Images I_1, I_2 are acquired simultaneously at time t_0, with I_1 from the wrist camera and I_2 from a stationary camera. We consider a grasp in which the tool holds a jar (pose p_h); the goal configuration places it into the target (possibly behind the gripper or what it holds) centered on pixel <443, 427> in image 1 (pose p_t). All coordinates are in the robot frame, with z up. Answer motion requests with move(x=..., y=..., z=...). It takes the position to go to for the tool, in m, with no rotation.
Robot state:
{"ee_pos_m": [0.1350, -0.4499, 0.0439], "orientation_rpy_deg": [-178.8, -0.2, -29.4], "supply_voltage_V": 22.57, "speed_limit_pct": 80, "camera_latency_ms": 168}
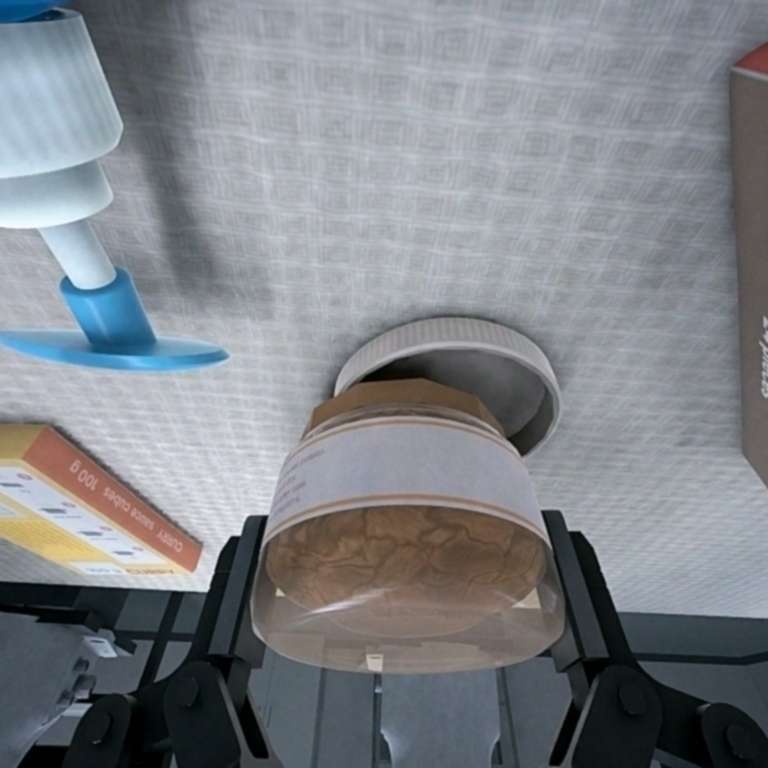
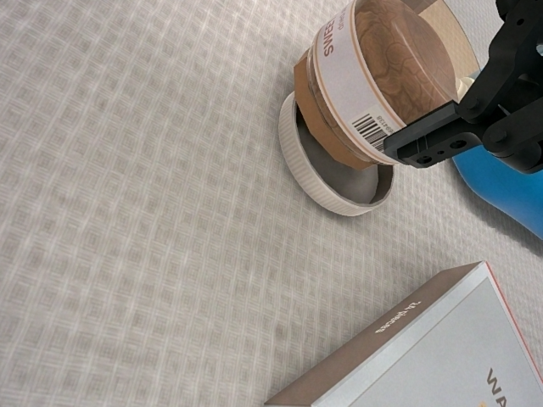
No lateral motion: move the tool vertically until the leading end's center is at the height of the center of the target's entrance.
move(x=0.1350, y=-0.4499, z=0.0394)
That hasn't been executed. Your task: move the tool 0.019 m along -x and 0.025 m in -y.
move(x=0.1160, y=-0.4749, z=0.0439)
